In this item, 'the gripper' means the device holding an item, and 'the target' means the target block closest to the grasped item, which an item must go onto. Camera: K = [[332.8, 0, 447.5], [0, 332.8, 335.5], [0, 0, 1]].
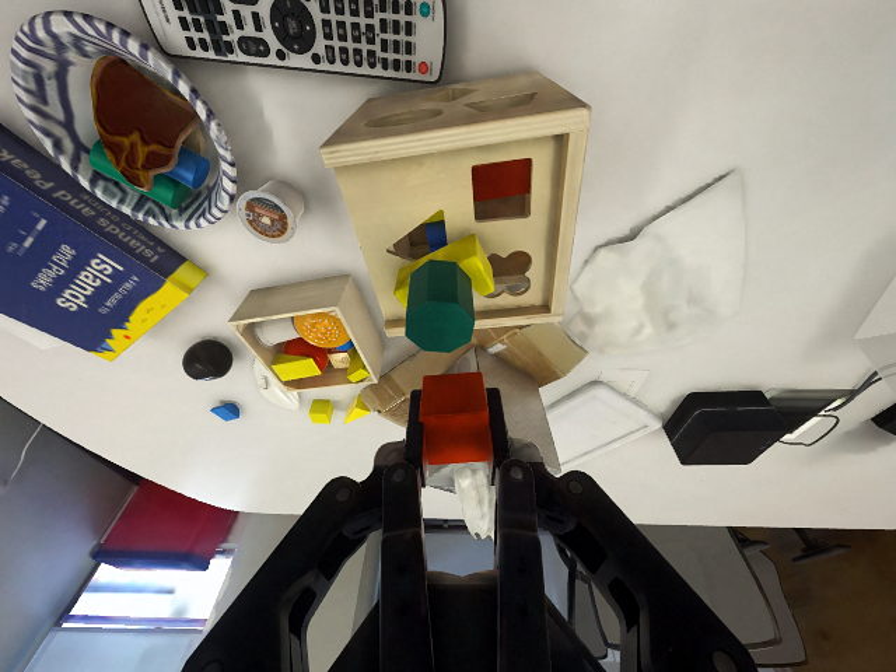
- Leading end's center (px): (454,396)
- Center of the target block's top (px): (439,329)
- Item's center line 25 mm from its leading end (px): (456,434)
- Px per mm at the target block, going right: 1.8
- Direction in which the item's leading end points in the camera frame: [-0.01, -0.50, 0.86]
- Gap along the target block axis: 35.4 mm
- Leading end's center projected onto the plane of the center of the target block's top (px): (454,346)
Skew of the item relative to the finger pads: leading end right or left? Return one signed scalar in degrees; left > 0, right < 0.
0
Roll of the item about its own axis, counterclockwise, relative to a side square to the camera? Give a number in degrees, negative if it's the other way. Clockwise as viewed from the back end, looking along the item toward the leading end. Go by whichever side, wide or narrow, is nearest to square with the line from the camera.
3
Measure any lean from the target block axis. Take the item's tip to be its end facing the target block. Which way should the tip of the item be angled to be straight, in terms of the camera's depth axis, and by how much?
Toward the camera, 14°
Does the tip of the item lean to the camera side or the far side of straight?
It leans to the far side, by 14°.
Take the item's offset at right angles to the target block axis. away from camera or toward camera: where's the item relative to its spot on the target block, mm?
away from camera, 13.0 mm
